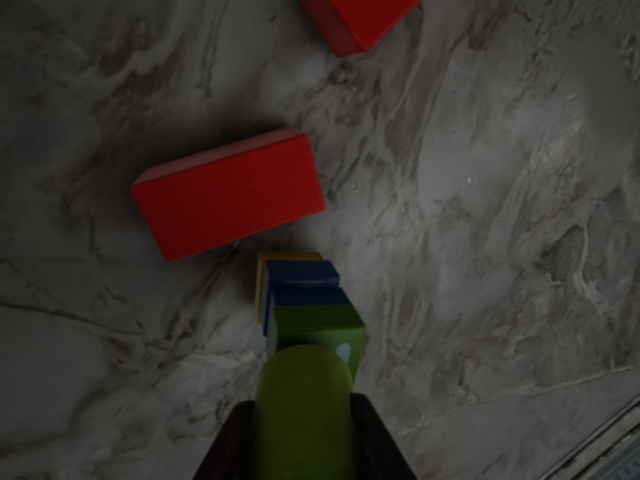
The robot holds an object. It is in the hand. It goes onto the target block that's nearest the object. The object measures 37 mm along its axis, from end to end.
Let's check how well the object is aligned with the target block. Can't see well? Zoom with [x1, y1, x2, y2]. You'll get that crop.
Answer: [210, 240, 450, 480]
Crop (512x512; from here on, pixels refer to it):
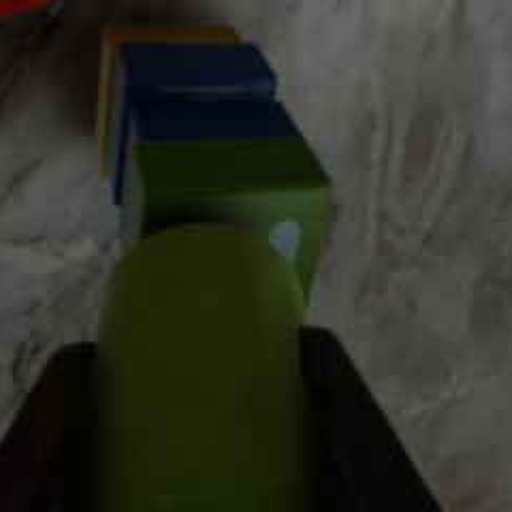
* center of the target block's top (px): (232, 268)
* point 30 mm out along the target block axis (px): (297, 446)

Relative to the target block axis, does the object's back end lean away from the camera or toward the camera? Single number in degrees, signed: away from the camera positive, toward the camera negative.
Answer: -3

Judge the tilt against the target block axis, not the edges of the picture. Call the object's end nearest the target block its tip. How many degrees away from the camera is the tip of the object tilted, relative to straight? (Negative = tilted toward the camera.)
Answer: 3°
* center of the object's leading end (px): (201, 300)
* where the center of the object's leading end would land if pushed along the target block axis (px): (194, 275)
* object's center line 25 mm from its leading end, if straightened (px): (249, 460)
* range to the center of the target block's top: 12.2 cm
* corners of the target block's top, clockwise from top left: (146, 192), (336, 182), (306, 332), (130, 352)
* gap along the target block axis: 5.2 mm

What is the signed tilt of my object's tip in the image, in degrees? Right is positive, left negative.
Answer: 11°

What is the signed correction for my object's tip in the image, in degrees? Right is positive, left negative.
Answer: -11°
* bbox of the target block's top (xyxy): [130, 182, 336, 352]
